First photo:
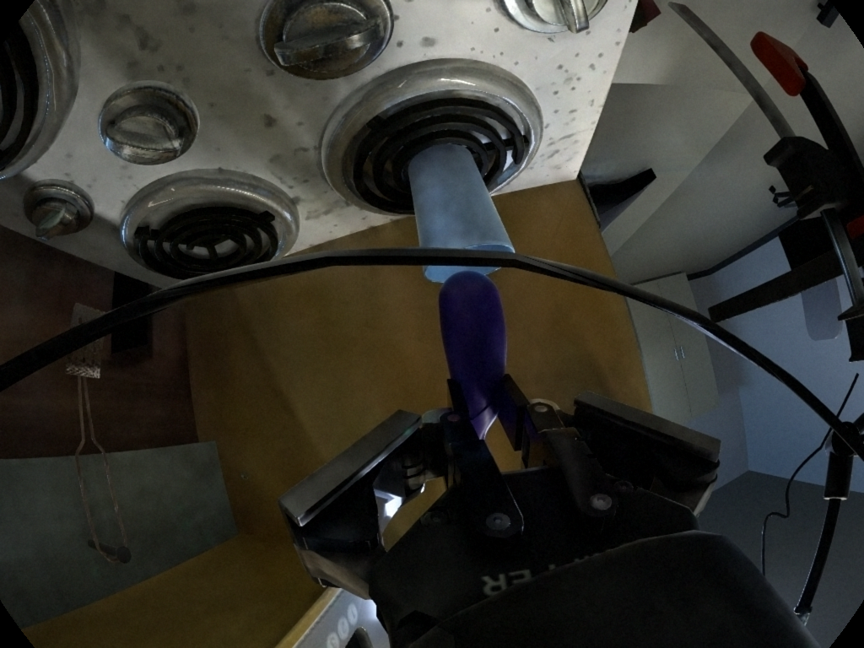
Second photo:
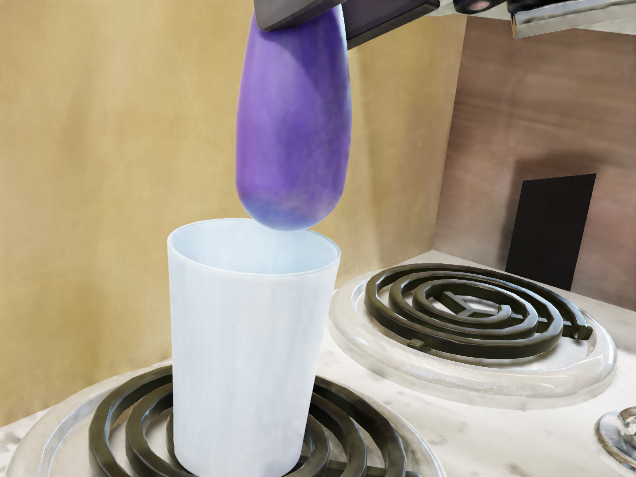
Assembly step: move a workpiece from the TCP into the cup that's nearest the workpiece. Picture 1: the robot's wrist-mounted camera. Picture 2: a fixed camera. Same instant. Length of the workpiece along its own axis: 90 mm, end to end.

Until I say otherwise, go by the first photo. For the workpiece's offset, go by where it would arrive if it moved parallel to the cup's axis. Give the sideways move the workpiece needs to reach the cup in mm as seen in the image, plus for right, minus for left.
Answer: +3 mm
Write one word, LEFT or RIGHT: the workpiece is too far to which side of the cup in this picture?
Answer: LEFT
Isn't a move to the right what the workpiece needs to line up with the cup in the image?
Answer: Yes
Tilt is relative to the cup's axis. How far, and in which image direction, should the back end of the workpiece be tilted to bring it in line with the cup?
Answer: 7° to the right
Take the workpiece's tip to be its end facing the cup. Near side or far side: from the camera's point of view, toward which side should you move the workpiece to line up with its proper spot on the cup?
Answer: Far side
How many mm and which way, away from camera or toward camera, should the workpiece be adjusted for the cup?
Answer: 8 mm away from the camera.
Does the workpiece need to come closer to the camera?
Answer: No.
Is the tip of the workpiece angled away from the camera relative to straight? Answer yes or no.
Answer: no
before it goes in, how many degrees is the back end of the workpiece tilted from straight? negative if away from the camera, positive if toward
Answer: -9°
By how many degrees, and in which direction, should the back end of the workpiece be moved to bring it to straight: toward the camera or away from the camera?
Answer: 9°, toward the camera
